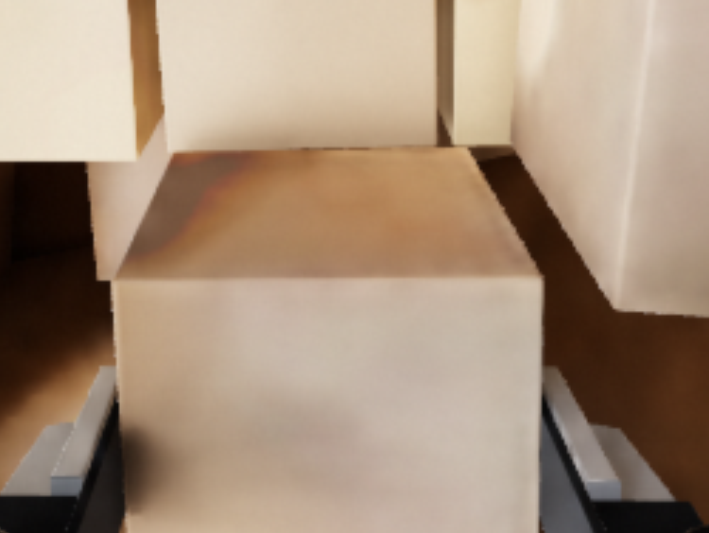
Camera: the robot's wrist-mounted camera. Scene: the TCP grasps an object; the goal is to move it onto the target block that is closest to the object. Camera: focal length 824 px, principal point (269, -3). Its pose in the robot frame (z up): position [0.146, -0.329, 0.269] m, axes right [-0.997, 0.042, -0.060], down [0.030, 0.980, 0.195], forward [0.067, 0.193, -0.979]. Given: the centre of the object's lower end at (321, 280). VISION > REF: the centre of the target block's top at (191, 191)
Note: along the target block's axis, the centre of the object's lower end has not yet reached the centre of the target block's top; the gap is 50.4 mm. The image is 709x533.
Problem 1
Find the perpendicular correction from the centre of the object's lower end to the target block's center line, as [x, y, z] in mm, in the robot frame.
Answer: [35.6, 2.5, 0.0]

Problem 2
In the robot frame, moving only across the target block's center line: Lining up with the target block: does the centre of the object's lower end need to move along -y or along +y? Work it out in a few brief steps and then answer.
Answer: Move right ≈ -34.3 mm, along [-0.98, 0.21, 0.00]
Move to the far side ≈ 10.0 mm, along [0.21, 0.98, 0.00]
y: -34.3 × 0.21 + 10.0 × 0.98 = 2.6 mm
Answer: +y

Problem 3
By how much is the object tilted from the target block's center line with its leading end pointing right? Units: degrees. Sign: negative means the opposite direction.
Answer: 0

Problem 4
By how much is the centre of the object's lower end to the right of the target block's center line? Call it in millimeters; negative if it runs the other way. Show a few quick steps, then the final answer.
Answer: Leading end at (321, 280), target block at (191, 191)
Gap along the axis ≈ 50.4 mm
Pushed straight on, it lands at (321, 180)
Its miss has a component of 126.1 px right
Scale that way ≈ 3.68 px/mm
Offset = 126.1 / 3.68 = 34.3 mm
Answer: 34.3

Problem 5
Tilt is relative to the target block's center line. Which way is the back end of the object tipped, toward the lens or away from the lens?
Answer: Toward the lens

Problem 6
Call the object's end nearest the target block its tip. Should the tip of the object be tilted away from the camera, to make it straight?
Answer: No

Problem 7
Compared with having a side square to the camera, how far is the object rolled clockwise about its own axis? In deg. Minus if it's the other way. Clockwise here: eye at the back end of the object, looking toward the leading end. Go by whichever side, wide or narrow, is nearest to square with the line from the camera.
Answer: 1

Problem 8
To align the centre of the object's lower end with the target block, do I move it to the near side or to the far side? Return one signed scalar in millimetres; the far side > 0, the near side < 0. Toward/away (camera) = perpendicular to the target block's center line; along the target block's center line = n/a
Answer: 10.0

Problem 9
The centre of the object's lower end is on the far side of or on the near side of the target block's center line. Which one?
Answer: Near side

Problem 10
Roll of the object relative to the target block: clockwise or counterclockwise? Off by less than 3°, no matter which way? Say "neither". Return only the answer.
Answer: neither

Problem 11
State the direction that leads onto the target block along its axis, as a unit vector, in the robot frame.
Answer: [0.00, 0.00, -1.00]
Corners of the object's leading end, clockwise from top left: (172, 150), (467, 146), (466, 405), (185, 405)
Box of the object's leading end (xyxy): [172, 146, 467, 405]
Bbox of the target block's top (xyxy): [78, 93, 300, 283]
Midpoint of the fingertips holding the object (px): (326, 401)
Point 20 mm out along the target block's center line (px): (179, 225)
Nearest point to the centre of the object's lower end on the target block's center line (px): (155, 291)
